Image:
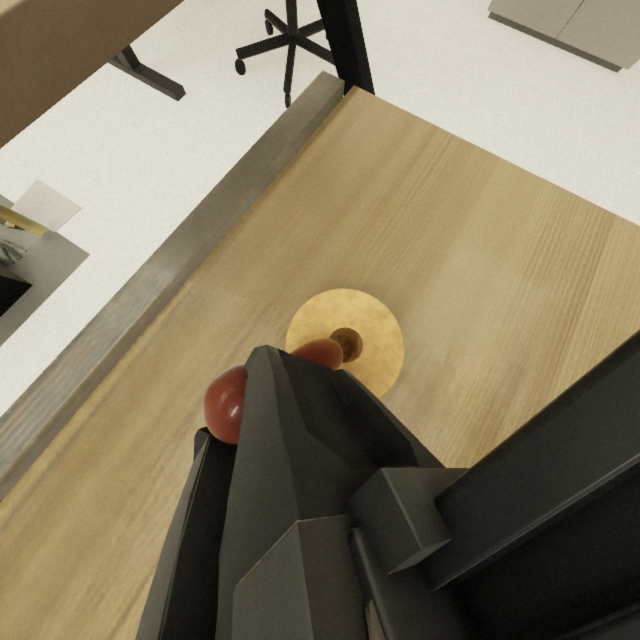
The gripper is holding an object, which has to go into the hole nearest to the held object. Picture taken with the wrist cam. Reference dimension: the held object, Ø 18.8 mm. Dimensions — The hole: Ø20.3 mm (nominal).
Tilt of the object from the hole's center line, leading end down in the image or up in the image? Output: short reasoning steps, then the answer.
Leading end at [328, 354]
50 mm back along its center line: [274, 384]
If it were straight, that would be at [339, 344]
The difference has a component of 40.0 px down in the image
At about 3.42 px/mm, that's 40.0 / 3.42 = 11.7 mm
Its tail end leans asin(11.7 / 50) = 14° that way, so its leading end points up in the image
So: up
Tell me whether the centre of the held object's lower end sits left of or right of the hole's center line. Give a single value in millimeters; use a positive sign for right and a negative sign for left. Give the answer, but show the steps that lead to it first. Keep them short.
Leading end at [328, 354], hole at [345, 344]
Gap along the axis ≈ 10.0 mm
Pushed straight in, it lands at [327, 355]
Its miss has a component of 18.3 px left
Scale that way ≈ 1.74 px/mm
Offset = 18.3 / 1.74 = 10.5 mm
So: -10.5
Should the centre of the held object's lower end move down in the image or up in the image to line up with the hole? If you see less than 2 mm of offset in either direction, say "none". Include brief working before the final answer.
Leading end at [328, 354], hole at [345, 344]
Gap along the axis ≈ 10.0 mm
Pushed straight in, it lands at [327, 355]
Its miss has a component of 10.4 px down in the image
Scale that way ≈ 1.75 px/mm
Offset = 10.4 / 1.75 = 5.9 mm
So: up
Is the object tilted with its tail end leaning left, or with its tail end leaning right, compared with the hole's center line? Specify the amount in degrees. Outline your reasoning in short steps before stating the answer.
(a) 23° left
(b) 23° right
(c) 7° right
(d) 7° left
Leading end at [328, 354]
50 mm back along its center line: [274, 384]
If it were straight, that would be at [339, 344]
The difference has a component of 64.9 px left
At about 3.34 px/mm, that's 64.9 / 3.34 = 19.4 mm
Its tail end leans asin(19.4 / 50) = 23° that way, so its leading end points right
So: a
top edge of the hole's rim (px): [344, 327]
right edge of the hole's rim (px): [362, 344]
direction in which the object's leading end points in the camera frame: [0.37, -0.04, 0.93]
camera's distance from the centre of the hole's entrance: 12.4 cm
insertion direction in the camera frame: [-0.03, 0.21, 0.98]
